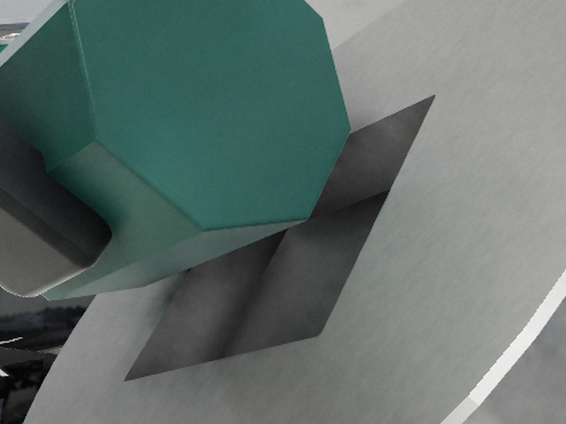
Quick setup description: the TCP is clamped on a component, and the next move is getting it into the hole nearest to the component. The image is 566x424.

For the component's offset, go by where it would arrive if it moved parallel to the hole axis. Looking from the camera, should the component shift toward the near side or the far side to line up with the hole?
Near side
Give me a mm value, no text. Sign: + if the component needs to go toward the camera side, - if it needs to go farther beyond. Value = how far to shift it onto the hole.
11
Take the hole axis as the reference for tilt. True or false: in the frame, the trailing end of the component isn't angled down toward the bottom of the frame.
False
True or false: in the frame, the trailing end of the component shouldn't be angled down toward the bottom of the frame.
True
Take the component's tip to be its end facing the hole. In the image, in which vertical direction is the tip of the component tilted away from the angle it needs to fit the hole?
Up
